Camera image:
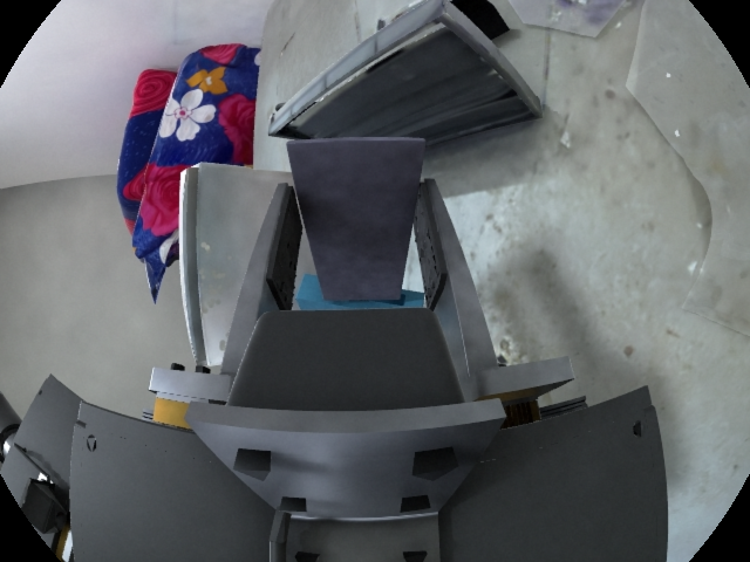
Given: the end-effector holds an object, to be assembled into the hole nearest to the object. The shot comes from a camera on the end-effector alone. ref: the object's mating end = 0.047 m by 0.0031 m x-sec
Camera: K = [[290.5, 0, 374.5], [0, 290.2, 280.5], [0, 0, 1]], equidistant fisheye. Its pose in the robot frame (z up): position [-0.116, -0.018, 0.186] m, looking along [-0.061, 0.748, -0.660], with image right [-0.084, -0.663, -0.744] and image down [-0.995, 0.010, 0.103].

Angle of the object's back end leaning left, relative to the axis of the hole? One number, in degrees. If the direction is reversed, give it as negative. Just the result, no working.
-0.1
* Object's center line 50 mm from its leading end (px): [359, 246]

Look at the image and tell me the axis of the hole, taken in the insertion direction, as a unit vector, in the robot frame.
[-0.58, 0.65, -0.49]
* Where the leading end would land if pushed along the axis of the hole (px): [361, 301]

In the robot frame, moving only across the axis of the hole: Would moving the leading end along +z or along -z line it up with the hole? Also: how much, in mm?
-z, 3.4 mm
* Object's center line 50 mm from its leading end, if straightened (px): [359, 247]
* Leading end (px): [361, 298]

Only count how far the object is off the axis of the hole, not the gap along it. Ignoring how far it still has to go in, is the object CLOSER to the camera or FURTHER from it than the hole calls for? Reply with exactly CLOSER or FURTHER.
CLOSER

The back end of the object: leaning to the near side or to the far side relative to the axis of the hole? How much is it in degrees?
Far side, 0.3 deg

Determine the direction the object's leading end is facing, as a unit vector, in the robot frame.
[-0.59, 0.65, -0.49]

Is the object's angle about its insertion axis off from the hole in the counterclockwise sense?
Yes.

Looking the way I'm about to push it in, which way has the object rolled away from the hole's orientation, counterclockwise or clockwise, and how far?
Counterclockwise, 11.7°.
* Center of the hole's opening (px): [364, 293]
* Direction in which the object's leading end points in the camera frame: [-0.02, 0.54, 0.84]

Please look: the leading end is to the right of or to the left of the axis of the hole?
Left
